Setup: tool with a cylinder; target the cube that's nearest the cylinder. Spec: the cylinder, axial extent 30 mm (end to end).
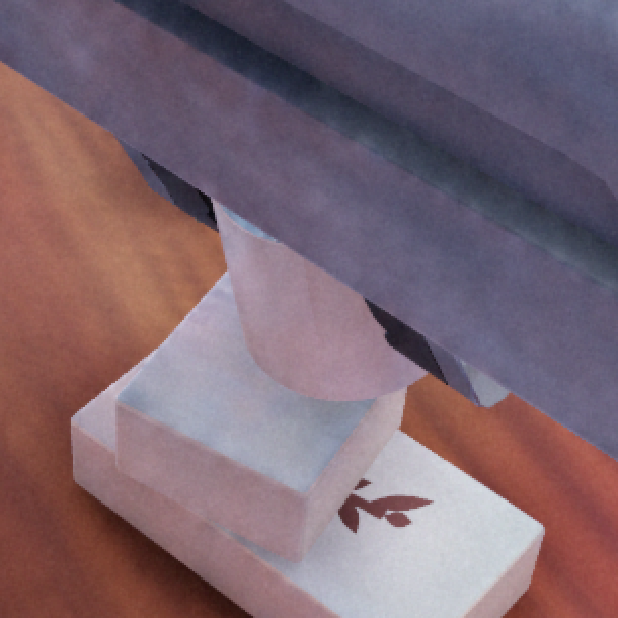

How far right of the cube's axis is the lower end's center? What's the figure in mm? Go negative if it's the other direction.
10.4

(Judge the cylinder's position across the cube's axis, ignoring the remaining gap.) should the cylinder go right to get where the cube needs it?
no

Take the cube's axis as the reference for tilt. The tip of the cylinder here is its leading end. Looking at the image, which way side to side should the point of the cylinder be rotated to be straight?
Left

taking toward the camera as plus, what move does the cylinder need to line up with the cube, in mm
+5.1 mm

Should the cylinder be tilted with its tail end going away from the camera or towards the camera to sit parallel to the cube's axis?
away

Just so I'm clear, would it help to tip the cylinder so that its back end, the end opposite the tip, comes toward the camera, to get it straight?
No

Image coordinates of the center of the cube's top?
(265, 374)

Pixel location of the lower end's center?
(351, 313)

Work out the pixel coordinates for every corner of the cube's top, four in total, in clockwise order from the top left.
(230, 263), (417, 350), (306, 499), (109, 399)

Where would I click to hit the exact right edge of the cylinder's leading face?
(462, 312)

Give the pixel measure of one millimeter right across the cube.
7.5

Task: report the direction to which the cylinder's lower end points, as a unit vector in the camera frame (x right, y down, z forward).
[0.16, 0.61, 0.78]

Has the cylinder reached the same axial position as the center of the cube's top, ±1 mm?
no

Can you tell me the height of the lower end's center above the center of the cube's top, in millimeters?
8.0

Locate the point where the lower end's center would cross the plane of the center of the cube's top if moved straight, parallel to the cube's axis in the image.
(346, 354)

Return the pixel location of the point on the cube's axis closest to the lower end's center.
(269, 333)

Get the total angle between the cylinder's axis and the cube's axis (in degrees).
11
